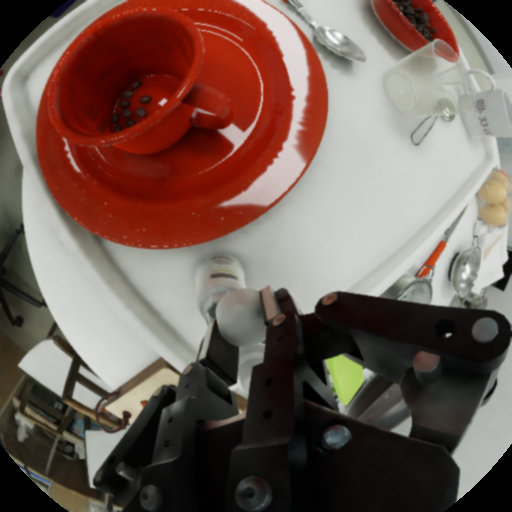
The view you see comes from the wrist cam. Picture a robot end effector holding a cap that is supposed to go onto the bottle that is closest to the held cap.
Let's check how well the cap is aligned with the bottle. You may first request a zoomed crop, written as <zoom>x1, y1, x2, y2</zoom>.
<zoom>160, 230, 300, 370</zoom>
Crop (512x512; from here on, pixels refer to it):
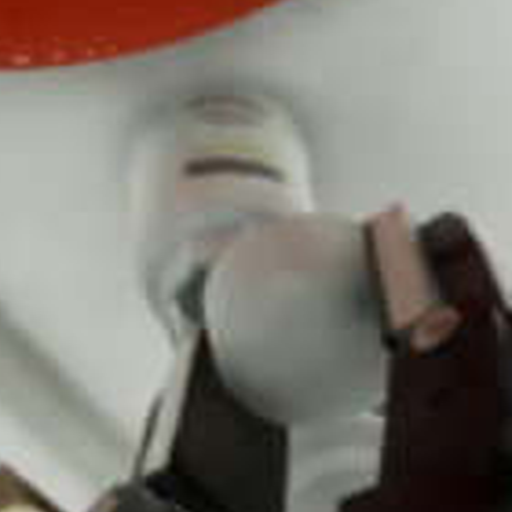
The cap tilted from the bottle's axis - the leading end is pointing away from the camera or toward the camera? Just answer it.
toward
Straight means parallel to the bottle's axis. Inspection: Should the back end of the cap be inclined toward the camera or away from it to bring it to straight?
The back end should be inclined 4° toward the camera.
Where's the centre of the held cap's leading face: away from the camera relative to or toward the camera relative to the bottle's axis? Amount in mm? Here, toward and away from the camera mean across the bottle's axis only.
toward, 8 mm
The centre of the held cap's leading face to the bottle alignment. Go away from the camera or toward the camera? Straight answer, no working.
away
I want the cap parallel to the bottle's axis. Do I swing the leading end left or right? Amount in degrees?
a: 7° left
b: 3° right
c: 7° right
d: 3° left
d
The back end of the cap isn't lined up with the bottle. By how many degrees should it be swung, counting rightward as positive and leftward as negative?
+3°
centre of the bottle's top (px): [236, 317]
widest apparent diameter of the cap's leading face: 205 px
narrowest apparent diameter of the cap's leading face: 162 px
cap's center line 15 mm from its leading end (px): [318, 364]
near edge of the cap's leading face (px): [292, 214]
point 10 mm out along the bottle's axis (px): [241, 350]
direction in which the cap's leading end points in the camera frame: [-0.15, -0.38, 0.91]
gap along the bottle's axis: 11 mm
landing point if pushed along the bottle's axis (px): [297, 267]
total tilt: 5°
